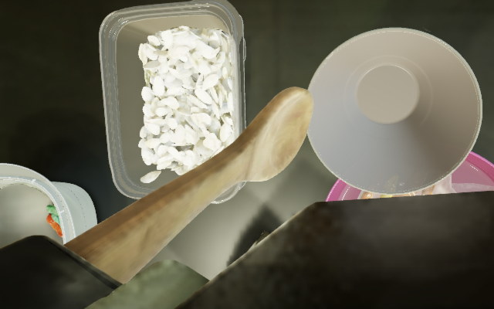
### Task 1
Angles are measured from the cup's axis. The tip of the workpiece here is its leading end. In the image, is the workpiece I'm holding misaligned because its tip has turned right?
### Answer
Yes
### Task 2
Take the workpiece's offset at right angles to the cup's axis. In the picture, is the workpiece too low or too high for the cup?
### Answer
It's too low in the picture.
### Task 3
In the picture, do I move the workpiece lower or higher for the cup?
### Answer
Move it higher in the picture.
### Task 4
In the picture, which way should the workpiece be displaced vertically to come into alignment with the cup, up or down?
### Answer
Up
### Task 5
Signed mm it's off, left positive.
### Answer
47.2 mm
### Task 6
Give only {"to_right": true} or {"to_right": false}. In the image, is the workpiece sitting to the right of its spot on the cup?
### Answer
{"to_right": false}
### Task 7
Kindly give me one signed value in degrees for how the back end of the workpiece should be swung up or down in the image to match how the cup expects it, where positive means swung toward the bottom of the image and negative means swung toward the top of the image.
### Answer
-4.0°
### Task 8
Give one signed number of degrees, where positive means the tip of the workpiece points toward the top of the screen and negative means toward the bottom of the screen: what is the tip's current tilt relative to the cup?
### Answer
4.0
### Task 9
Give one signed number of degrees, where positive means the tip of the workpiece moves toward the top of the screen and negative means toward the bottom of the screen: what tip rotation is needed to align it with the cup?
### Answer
-4.0
